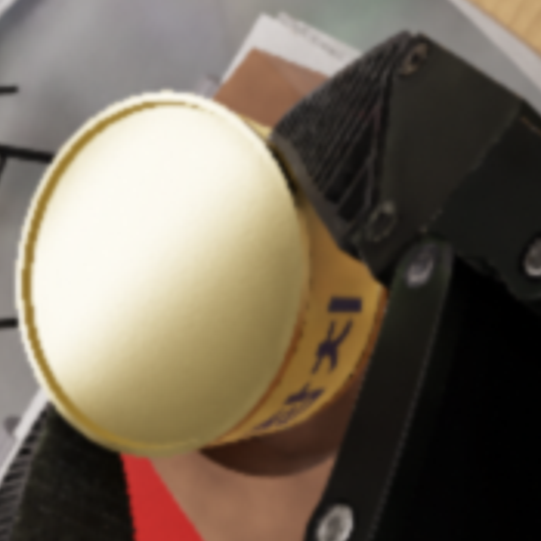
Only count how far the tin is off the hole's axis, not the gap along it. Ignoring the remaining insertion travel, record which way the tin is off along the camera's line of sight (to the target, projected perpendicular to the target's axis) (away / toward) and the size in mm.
Toward, 9.6 mm
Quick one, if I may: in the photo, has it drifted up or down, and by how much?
Up, 15.1 mm
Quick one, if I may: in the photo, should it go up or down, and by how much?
Down, 15.1 mm
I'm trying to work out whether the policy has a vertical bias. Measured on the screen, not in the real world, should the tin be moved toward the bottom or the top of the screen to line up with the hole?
Bottom
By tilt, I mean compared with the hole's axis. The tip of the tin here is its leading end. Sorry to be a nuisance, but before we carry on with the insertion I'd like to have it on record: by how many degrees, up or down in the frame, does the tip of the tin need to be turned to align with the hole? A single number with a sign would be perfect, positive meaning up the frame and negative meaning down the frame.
+7°
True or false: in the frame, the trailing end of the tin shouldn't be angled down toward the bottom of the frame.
False
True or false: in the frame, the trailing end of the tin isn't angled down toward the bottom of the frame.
True
